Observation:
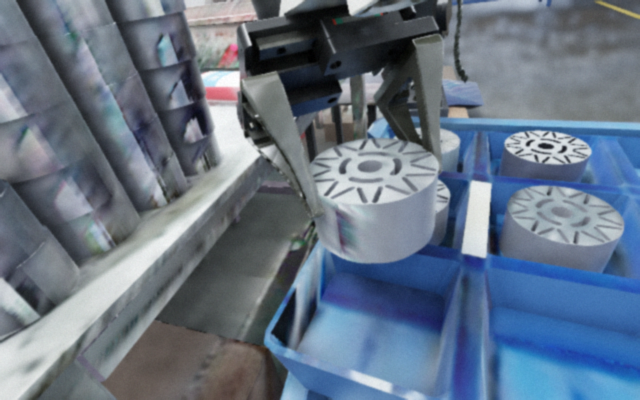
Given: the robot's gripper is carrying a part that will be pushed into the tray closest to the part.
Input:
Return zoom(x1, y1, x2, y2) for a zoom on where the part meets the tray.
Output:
zoom(230, 90, 540, 400)
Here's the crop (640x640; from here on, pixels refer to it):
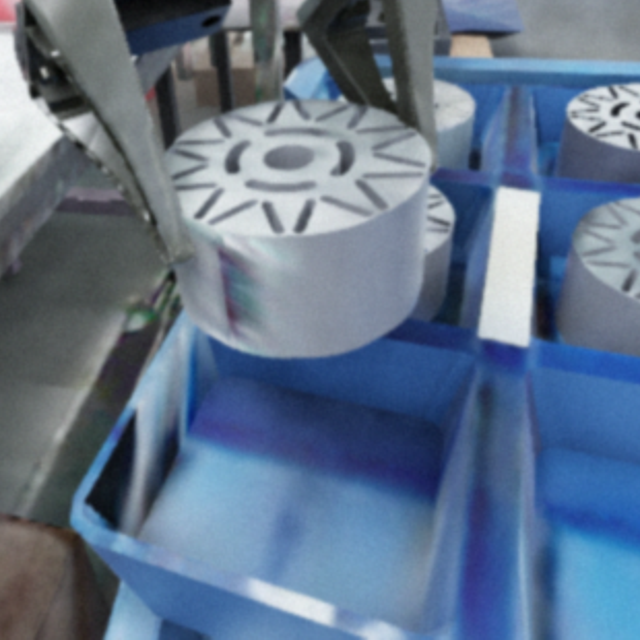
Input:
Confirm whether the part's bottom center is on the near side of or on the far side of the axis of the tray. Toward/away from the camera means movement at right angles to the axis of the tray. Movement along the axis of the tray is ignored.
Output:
Far side
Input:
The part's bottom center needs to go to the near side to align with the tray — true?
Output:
Yes
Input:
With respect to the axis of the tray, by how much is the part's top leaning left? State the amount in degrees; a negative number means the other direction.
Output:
1
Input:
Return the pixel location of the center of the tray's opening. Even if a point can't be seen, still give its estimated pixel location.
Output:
[291, 431]
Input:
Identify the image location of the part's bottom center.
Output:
[296, 270]
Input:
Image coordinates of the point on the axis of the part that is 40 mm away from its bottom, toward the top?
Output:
[288, 159]
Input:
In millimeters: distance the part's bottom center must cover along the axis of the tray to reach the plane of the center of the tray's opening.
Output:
49.0 mm
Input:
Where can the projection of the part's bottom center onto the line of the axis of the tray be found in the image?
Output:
[285, 321]
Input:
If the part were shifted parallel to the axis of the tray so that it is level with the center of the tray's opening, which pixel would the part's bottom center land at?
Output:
[301, 378]
